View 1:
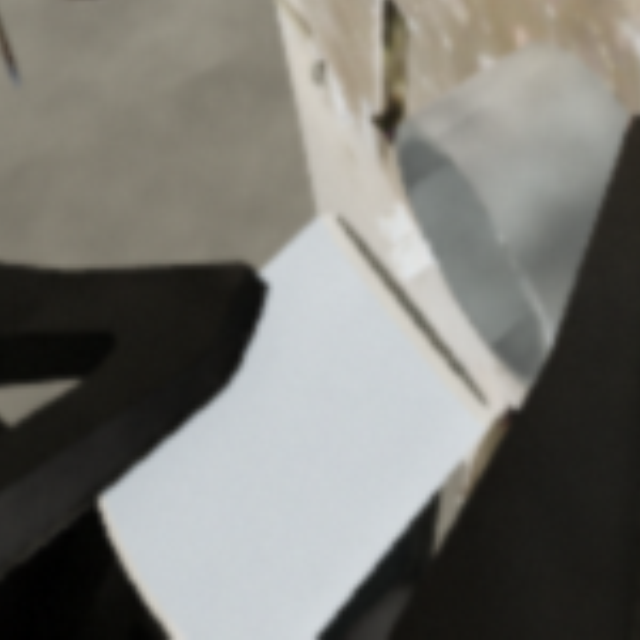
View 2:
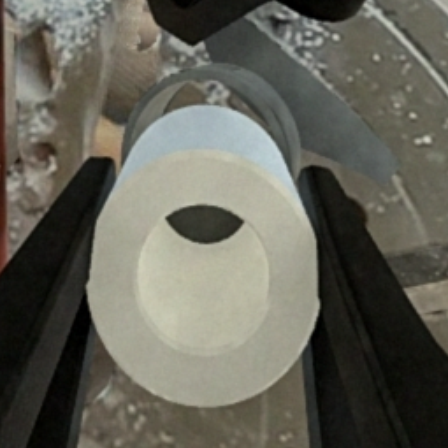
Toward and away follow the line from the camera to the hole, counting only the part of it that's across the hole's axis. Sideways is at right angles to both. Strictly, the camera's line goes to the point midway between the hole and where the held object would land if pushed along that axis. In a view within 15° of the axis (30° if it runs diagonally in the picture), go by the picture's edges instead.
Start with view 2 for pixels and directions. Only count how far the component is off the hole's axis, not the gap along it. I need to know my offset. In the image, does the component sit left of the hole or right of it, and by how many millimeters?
Right of it, 3.1 mm
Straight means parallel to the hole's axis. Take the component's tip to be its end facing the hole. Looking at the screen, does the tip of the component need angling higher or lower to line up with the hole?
Lower
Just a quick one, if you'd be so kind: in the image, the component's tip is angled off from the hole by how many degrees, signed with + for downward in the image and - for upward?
-5°
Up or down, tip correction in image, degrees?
Down 5°
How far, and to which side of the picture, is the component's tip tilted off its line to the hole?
14° to the left
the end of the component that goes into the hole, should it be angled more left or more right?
right
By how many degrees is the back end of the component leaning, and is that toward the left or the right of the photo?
14°, toward the right.
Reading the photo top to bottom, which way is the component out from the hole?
Toward the bottom
